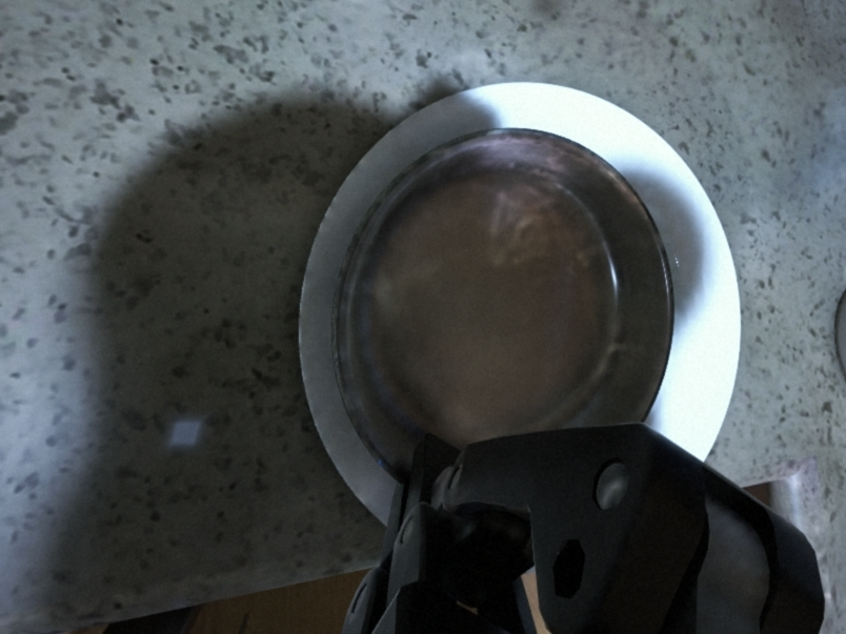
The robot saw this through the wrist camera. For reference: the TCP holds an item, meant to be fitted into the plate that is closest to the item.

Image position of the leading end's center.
(504, 304)
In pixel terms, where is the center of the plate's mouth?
(561, 309)
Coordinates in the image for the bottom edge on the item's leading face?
(479, 447)
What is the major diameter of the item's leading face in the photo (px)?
279
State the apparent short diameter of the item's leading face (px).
249
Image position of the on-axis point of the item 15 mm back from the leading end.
(521, 309)
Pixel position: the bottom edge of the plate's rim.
(526, 562)
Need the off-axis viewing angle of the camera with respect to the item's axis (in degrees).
25
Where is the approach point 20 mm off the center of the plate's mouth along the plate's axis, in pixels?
(583, 313)
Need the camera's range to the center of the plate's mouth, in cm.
18.8 cm
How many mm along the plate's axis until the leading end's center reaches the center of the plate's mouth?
11 mm
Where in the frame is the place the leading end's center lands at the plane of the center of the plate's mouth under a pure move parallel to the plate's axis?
(496, 302)
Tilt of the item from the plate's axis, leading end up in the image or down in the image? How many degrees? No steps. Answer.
2° up
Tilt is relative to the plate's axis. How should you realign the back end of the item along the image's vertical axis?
Tilt it up
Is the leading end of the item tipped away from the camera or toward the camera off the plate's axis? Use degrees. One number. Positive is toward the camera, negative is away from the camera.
6
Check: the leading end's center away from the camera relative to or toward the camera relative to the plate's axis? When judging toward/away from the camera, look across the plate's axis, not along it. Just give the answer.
toward
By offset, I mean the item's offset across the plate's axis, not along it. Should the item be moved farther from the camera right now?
Yes
